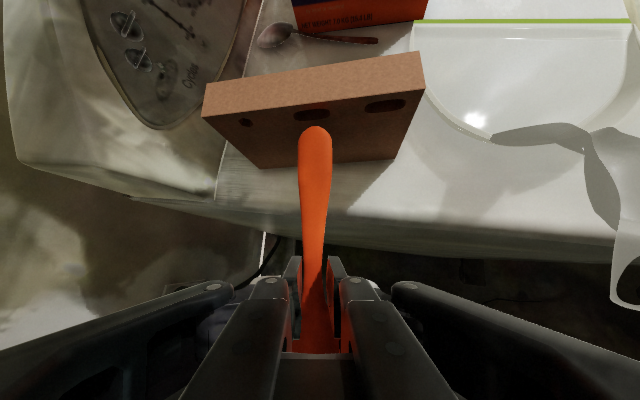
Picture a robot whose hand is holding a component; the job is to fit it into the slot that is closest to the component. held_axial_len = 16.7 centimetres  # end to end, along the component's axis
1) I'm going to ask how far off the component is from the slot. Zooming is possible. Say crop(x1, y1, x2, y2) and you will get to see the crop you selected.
crop(180, 60, 400, 280)
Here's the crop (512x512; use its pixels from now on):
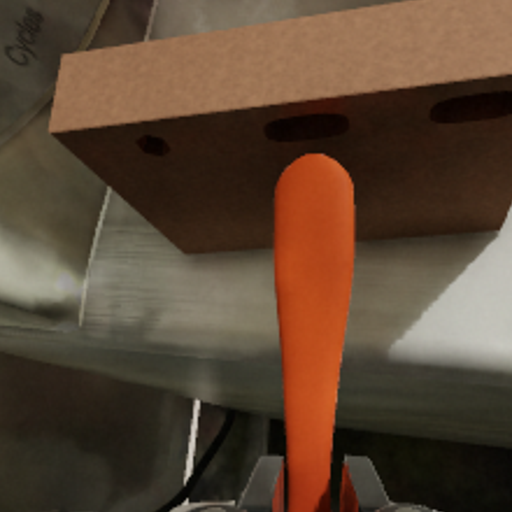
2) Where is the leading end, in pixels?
(313, 158)
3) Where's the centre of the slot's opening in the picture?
(306, 128)
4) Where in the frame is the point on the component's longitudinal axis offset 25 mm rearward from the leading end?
(313, 243)
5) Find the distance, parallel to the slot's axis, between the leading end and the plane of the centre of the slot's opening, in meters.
0.014 m
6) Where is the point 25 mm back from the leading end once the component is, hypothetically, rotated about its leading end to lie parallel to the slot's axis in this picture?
(313, 238)
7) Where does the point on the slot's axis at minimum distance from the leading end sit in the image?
(305, 167)
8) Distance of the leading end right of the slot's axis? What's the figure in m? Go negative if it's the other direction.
0.002
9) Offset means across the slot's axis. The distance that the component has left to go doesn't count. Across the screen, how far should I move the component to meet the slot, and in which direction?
2 mm to the left
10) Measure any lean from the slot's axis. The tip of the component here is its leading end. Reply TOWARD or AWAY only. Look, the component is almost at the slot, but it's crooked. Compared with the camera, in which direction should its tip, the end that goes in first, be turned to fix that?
AWAY
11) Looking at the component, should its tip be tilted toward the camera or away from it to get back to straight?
away
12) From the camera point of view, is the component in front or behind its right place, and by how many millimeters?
In front, 4 mm
